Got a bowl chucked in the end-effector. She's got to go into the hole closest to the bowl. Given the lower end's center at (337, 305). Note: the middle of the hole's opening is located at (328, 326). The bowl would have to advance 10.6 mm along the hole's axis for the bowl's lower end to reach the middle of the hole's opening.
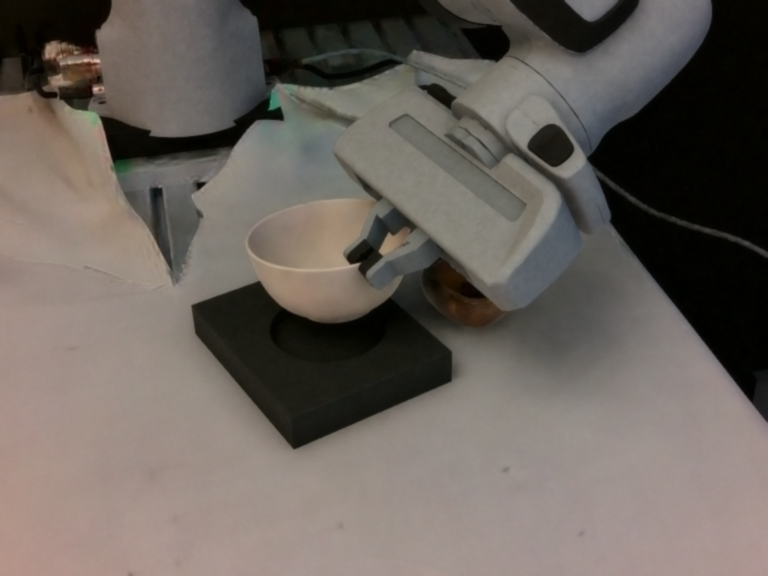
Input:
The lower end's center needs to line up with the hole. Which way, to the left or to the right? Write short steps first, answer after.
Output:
Lower end at (337, 305), hole at (328, 326)
Gap along the axis ≈ 10.6 mm
Pushed straight in, it lands at (338, 317)
Its miss has a component of 11.0 px to the right
Scale that way ≈ 1.38 px/mm
Offset = 11.0 / 1.38 = 8.0 mm
Answer: left
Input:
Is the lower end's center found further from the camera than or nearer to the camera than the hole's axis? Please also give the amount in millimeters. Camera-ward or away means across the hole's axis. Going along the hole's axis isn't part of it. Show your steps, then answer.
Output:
Lower end at (337, 305), hole at (328, 326)
Gap along the axis ≈ 10.6 mm
Pushed straight in, it lands at (338, 317)
Its miss has a component of 8.8 px further from the camera
Scale that way ≈ 0.81 px/mm
Offset = 8.8 / 0.81 = 10.9 mm
Answer: further, 10.9 mm
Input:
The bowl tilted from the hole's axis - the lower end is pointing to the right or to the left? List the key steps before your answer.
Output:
Lower end at (337, 305)
50 mm back along its center line: (330, 242)
If it were straight, that would be at (334, 246)
The difference has a component of 3.6 px to the left
At about 1.43 px/mm, that's 3.6 / 1.43 = 2.5 mm
Its upper end leans asin(2.5 / 50) = 3° that way, so its lower end points to the right
Answer: right
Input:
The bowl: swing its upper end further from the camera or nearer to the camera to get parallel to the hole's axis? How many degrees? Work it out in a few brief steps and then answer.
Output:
Lower end at (337, 305)
50 mm back along its center line: (330, 242)
If it were straight, that would be at (334, 246)
The difference has a component of 4.8 px further from the camera
At about 0.76 px/mm, that's 4.8 / 0.76 = 6.3 mm
Its upper end leans asin(6.3 / 50) = 7° that way, so its lower end points nearer to the camera
Answer: nearer, 7°
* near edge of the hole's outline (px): (330, 362)
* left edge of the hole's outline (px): (269, 330)
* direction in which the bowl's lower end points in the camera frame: [0.08, 0.88, 0.46]
